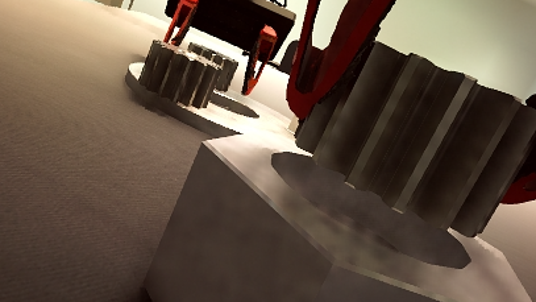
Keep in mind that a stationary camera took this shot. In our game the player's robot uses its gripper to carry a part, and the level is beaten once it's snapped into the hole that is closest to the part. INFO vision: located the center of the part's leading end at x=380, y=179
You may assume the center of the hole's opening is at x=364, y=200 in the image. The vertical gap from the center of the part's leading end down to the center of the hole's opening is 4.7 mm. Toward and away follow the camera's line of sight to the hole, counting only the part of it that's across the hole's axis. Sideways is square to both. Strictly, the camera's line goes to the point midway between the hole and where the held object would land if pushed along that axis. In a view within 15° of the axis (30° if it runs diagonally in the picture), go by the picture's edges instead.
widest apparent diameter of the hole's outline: 225 px
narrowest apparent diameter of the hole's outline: 51 px
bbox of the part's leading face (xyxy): [293, 135, 479, 239]
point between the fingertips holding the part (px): x=399, y=138
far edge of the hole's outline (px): x=374, y=182
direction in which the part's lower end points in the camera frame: [-0.40, 0.90, 0.18]
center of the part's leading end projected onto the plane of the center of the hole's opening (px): x=370, y=198

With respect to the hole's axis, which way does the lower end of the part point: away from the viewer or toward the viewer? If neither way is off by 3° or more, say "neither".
neither

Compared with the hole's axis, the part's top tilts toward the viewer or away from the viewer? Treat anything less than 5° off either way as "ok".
ok

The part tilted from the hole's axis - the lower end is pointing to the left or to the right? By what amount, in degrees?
left, 1°

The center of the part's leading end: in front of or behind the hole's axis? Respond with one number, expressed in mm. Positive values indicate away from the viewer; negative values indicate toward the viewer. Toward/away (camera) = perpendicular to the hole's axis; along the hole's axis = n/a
4.1

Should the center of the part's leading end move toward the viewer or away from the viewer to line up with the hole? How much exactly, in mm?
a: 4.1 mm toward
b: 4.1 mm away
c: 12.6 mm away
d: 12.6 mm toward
a
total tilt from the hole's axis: 1°
